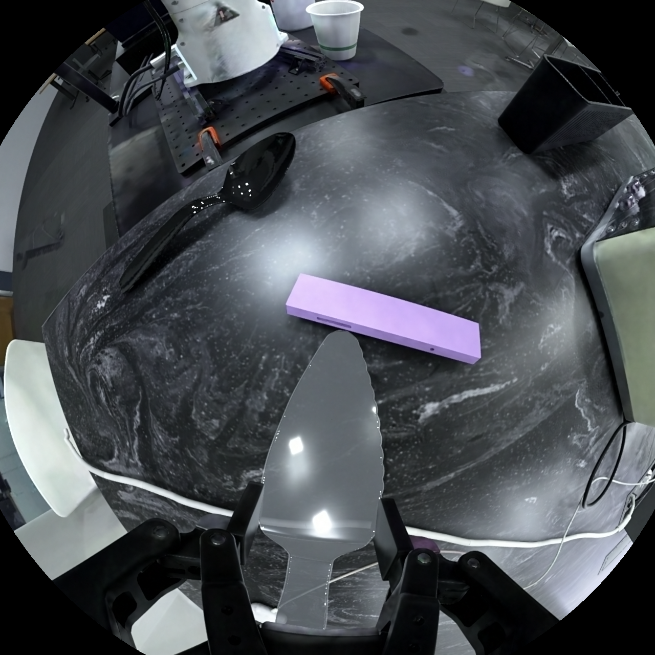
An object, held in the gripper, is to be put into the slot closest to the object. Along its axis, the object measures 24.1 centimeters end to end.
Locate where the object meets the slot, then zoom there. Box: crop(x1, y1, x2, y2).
crop(240, 290, 400, 450)
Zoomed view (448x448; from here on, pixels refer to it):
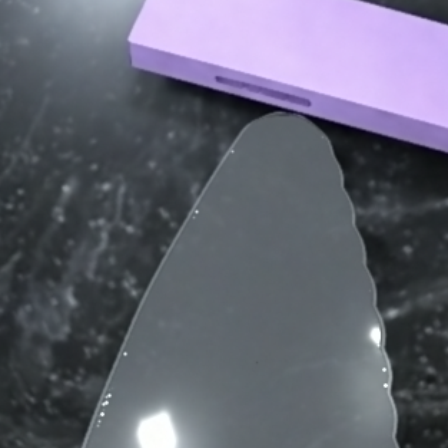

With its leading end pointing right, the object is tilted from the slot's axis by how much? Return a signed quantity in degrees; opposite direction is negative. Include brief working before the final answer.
Leading end at [289, 112]
50 mm back along its center line: [261, 328]
If it were straight, that would be at [227, 322]
The difference has a component of 34.3 px right
At about 5.18 px/mm, that's 34.3 / 5.18 = 6.6 mm
Its back end leans asin(6.6 / 50) = 8° that way, so its leading end points left
So: -8

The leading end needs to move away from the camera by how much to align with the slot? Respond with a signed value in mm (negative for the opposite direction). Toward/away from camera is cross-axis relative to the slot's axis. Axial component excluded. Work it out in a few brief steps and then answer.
Leading end at [289, 112], slot at [262, 90]
Gap along the axis ≈ 6.0 mm
Pushed straight in, it lands at [295, 90]
Its miss has a component of 9.9 px toward the camera
Scale that way ≈ 2.43 px/mm
Offset = 9.9 / 2.43 = 4.1 mm
So: 4.1
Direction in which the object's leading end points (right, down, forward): [0.13, -0.83, 0.55]
